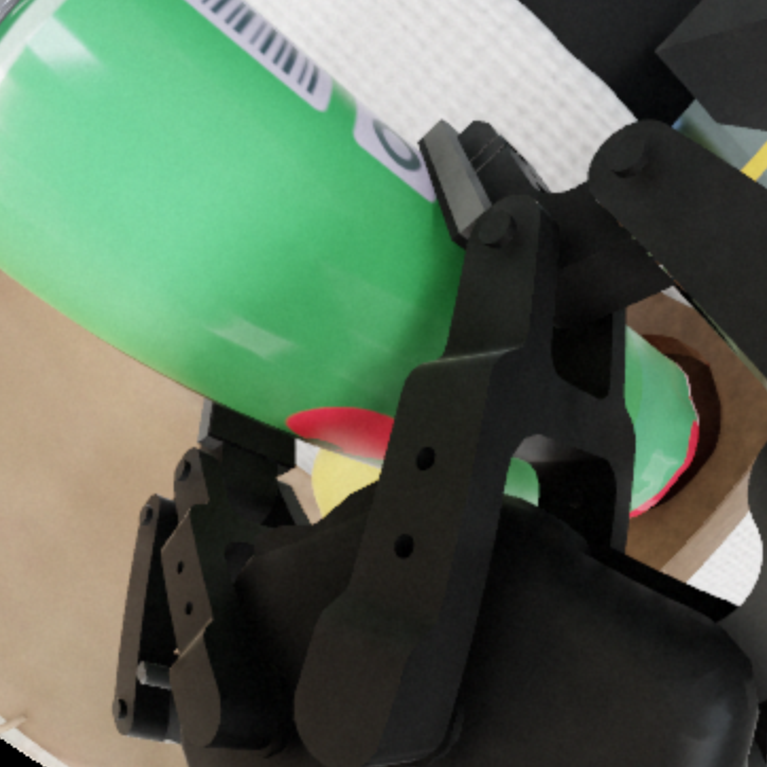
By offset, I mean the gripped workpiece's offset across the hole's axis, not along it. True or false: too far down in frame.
True
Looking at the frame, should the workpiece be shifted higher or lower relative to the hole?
Higher
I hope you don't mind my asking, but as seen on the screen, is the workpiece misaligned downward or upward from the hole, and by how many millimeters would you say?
Downward, 2.7 mm
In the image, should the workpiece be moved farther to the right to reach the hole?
Yes
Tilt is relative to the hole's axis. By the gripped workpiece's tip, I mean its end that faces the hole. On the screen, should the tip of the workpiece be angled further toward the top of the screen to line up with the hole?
No
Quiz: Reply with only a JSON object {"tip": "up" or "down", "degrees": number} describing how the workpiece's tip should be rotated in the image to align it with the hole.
{"tip": "down", "degrees": 1.6}
